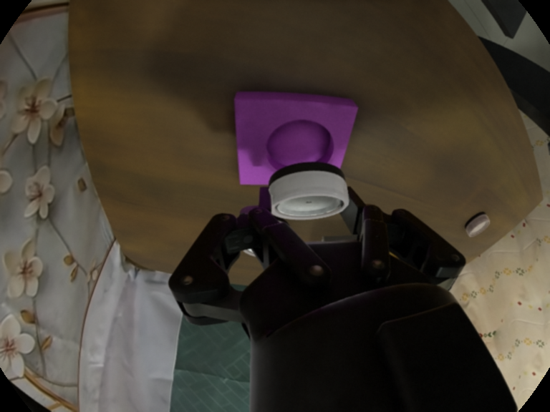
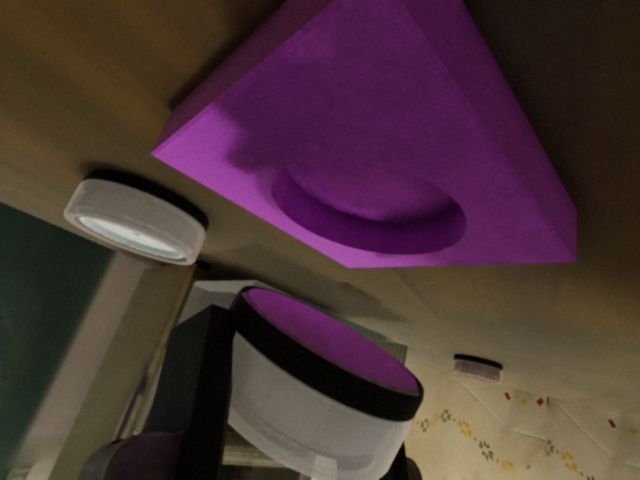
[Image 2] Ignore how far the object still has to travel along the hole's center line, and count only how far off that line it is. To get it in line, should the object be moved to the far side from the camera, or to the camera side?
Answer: To the camera side, 2.6 mm.
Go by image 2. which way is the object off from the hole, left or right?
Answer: left
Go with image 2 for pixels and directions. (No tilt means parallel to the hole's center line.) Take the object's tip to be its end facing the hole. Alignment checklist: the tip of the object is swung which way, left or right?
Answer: right
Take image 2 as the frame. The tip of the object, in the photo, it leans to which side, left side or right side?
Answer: right
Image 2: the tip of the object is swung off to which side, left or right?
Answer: right
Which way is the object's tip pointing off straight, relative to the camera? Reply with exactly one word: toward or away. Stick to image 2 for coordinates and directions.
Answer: toward
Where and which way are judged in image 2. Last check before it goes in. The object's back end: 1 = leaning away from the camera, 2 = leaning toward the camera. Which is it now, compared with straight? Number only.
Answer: 1
